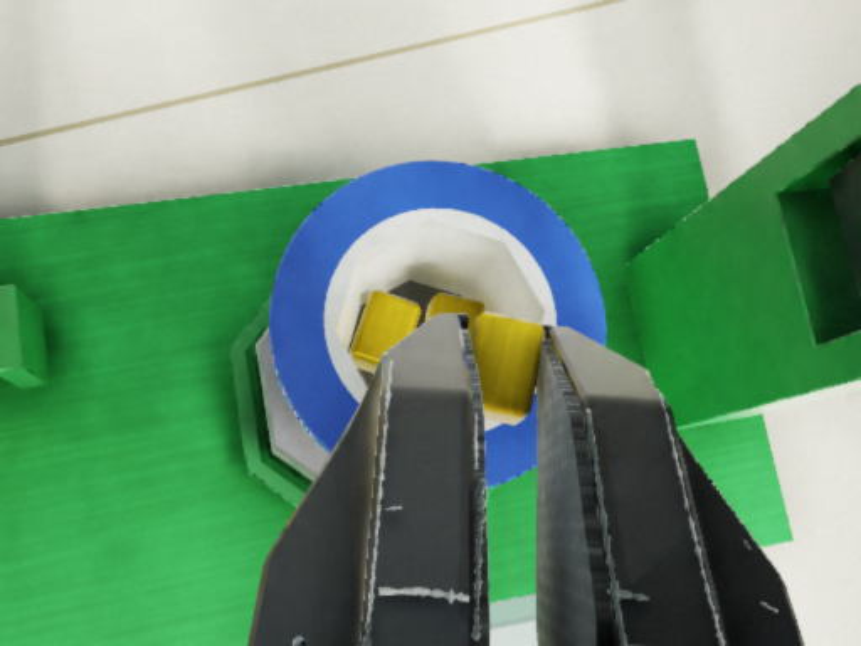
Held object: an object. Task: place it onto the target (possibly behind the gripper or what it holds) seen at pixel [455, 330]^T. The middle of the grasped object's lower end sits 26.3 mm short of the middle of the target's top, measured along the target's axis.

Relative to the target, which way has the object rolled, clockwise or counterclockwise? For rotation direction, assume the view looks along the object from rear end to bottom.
Clockwise
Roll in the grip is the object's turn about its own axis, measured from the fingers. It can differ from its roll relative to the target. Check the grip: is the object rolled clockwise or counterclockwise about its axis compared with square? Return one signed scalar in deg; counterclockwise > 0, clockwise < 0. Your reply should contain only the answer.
-9
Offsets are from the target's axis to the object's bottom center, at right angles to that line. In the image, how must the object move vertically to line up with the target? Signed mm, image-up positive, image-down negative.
+10.9 mm
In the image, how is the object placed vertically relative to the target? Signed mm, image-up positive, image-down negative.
-10.9 mm
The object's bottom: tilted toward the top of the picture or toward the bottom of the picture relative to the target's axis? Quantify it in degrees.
1° down
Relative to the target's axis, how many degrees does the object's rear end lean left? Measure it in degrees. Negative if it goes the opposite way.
+8
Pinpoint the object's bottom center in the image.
(497, 375)
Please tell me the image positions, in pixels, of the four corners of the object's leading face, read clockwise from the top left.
(473, 324), (539, 338), (522, 428), (454, 413)
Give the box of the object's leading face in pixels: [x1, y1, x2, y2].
[454, 324, 539, 428]
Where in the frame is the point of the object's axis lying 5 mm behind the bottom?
(501, 367)
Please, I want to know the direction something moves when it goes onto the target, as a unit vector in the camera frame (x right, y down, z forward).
[-0.15, 0.21, 0.97]
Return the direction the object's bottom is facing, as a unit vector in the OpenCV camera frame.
[-0.02, 0.23, 0.97]
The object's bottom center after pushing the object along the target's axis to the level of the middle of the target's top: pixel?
(457, 404)
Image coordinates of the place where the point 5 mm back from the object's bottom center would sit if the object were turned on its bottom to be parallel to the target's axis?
(507, 368)
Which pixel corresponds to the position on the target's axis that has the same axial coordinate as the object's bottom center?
(494, 285)
